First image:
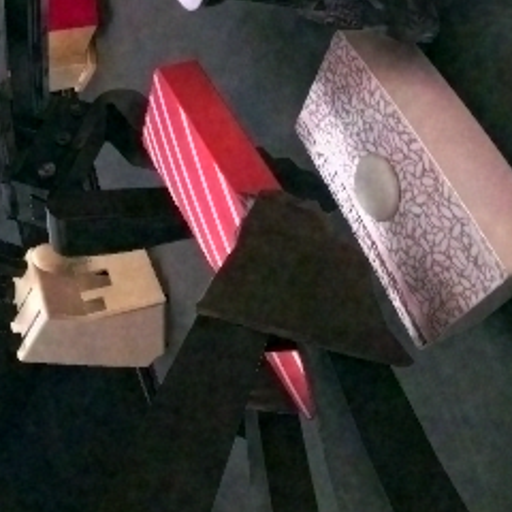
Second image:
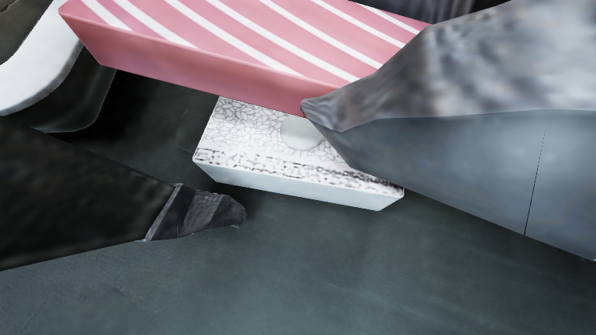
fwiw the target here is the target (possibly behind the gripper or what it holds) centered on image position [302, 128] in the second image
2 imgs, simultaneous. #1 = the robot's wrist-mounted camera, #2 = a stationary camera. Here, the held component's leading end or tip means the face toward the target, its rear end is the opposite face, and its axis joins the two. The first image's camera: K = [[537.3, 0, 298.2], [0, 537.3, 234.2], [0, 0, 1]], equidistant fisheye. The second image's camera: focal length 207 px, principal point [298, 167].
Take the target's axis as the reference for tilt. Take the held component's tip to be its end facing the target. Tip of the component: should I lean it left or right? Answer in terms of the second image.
Right.
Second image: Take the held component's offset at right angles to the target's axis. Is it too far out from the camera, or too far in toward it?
Too far in toward the camera, 3.0 mm.
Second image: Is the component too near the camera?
Yes
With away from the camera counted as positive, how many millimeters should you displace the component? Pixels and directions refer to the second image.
3.0 mm
